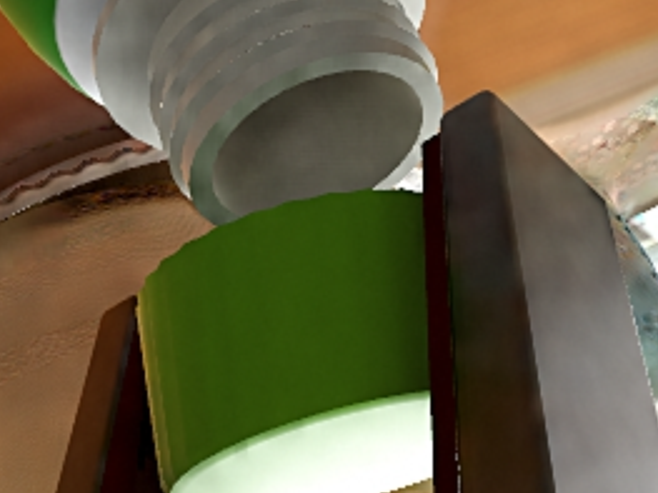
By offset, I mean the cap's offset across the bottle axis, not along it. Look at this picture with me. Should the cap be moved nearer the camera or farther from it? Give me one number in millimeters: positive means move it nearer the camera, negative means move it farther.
+4 mm

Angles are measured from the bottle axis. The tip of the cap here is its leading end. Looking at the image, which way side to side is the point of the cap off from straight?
Right

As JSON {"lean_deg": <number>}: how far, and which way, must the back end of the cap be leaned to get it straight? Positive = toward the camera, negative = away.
{"lean_deg": 6}

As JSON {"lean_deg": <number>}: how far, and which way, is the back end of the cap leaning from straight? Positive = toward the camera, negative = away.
{"lean_deg": -6}

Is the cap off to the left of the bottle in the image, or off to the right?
It's off to the left.

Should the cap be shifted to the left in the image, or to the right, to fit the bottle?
It should be shifted to the right.

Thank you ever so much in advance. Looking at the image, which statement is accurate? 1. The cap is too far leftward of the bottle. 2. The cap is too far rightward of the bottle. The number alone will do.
1
